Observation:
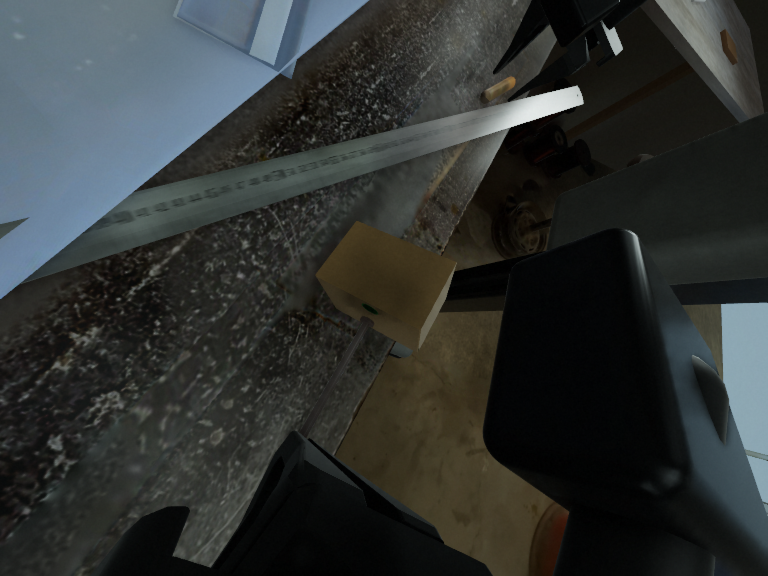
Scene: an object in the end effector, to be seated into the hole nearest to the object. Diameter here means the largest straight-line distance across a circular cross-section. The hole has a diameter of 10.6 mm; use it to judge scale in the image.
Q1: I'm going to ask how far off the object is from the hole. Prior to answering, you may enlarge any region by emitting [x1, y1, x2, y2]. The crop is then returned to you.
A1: [310, 290, 410, 390]
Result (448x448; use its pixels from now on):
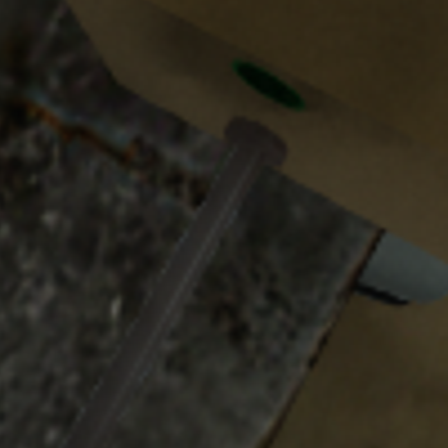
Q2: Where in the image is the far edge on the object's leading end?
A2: (255, 142)
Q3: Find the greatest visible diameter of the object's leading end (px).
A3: 67
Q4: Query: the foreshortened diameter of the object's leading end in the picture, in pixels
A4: 25
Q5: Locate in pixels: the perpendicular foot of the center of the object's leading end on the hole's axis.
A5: (248, 116)
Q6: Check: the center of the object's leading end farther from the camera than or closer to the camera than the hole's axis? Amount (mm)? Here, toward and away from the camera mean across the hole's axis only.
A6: Unclear from this view: probably between 3.0 mm closer and 7.0 mm farther. I'd look again from closer, or from another side.
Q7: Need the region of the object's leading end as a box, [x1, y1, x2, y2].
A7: [232, 111, 292, 151]
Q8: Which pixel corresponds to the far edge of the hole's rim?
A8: (263, 93)
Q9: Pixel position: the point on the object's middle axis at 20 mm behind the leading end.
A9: (192, 255)
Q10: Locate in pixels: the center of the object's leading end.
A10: (262, 131)
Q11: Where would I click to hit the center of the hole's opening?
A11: (268, 85)
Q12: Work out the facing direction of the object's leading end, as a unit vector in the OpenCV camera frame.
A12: [0.43, -0.76, 0.49]
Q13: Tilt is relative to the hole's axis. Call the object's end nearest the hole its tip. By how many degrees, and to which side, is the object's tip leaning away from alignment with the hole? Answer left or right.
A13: 2.3 degrees, left
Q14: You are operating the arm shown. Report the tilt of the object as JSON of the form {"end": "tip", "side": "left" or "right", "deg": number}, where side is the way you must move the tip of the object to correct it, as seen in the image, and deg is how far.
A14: {"end": "tip", "side": "right", "deg": 2.3}
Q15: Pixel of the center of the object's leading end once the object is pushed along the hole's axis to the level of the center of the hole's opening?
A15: (281, 101)
